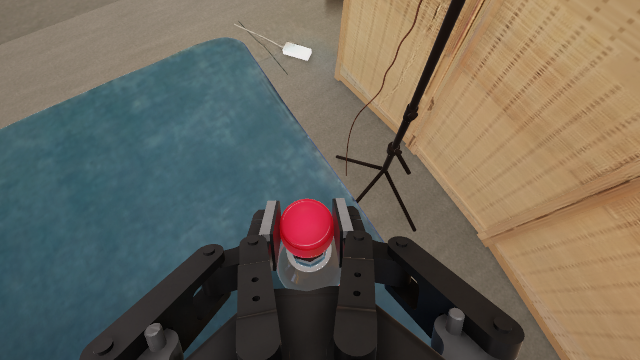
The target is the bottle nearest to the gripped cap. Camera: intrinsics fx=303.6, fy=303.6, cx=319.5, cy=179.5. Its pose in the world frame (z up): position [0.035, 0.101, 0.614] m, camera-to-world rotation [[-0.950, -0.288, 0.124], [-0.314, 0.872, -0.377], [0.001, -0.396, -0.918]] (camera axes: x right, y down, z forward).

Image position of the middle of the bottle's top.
(308, 243)
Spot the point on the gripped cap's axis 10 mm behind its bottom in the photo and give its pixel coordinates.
(306, 226)
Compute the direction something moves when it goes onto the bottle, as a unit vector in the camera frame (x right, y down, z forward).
[0.00, 0.40, 0.92]
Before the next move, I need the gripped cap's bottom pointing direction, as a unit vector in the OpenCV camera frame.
[-0.02, 0.42, 0.91]
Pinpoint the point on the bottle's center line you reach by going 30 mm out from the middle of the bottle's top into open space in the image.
(306, 232)
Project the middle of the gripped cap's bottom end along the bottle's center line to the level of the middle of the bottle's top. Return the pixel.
(308, 238)
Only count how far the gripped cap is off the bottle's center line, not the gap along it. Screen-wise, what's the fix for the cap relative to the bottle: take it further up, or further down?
Take it further down on the screen.
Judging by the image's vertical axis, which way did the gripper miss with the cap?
Up
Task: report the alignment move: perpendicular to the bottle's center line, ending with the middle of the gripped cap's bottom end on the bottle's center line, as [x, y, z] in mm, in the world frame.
[-1.1, 3.5, 0.0]
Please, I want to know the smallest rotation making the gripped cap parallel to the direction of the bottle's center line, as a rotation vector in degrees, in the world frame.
[-2, 0, 0]
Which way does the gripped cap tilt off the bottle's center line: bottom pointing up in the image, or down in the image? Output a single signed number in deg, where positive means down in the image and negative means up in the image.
2
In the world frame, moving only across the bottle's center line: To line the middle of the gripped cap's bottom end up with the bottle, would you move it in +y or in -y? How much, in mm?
3.5 mm +y
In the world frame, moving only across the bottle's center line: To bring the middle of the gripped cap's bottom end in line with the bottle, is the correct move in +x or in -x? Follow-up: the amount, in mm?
1.1 mm -x
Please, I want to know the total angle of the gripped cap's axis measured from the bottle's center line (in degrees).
2
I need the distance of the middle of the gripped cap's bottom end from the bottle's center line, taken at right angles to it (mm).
3.7
